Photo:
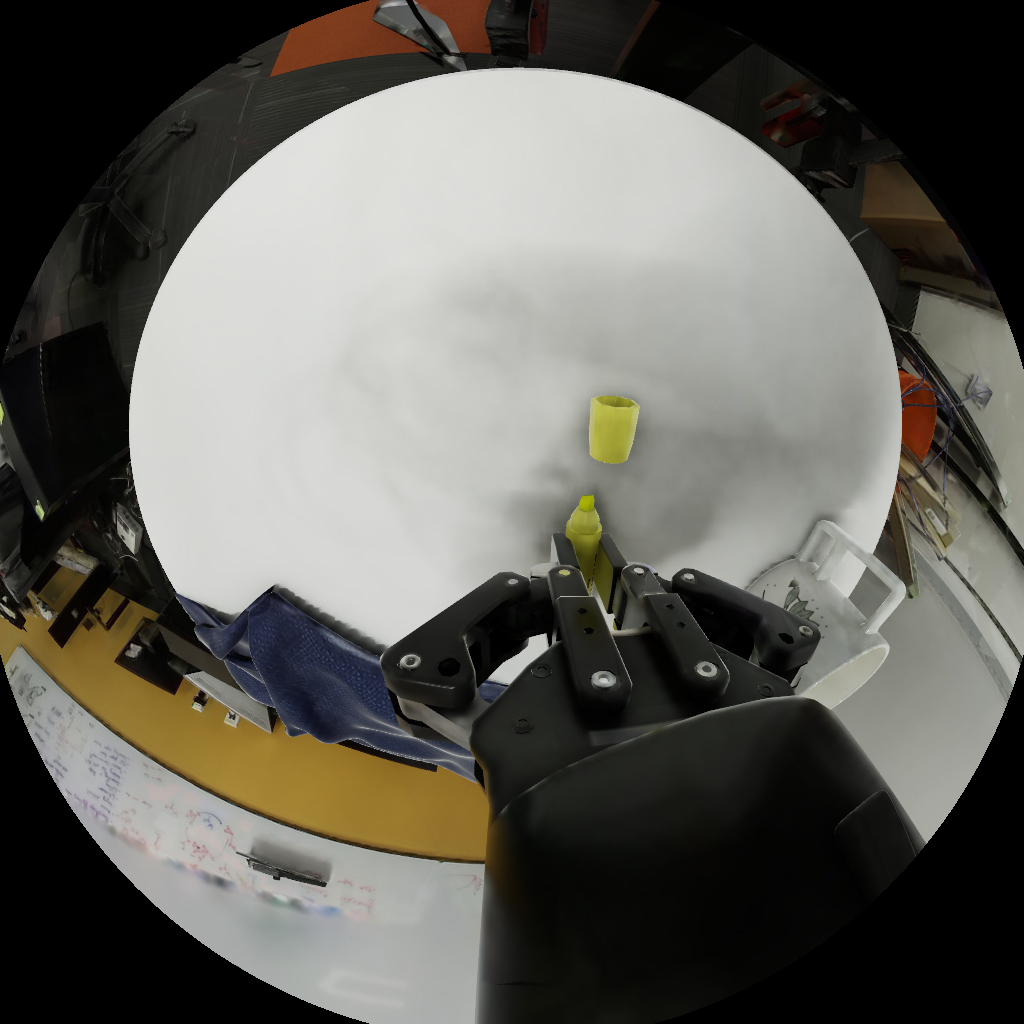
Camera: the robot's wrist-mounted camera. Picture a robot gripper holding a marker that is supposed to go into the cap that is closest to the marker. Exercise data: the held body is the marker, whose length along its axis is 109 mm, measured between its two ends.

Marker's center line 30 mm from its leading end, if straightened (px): (581, 548)
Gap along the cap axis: 16.3 mm
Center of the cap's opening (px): (608, 455)
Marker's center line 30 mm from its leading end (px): (582, 551)
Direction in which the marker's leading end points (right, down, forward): [0.00, -0.87, -0.50]
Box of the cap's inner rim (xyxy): [591, 448, 626, 463]
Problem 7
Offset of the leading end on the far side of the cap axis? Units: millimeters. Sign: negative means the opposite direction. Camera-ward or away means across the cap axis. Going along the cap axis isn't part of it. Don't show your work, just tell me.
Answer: -6.0
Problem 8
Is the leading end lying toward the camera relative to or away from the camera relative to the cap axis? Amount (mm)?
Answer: Toward, 6.0 mm
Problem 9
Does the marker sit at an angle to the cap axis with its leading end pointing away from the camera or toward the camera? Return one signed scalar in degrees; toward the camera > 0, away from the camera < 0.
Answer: -4
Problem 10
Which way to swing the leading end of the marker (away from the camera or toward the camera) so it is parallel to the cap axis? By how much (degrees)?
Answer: Toward, 4 degrees
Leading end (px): (588, 493)
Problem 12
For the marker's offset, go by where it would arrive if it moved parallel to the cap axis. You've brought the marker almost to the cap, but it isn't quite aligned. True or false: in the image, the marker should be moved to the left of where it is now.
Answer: False
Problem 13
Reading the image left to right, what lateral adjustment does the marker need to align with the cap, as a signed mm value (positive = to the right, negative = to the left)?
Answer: +6.1 mm
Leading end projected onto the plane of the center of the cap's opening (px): (593, 459)
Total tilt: 4 degrees
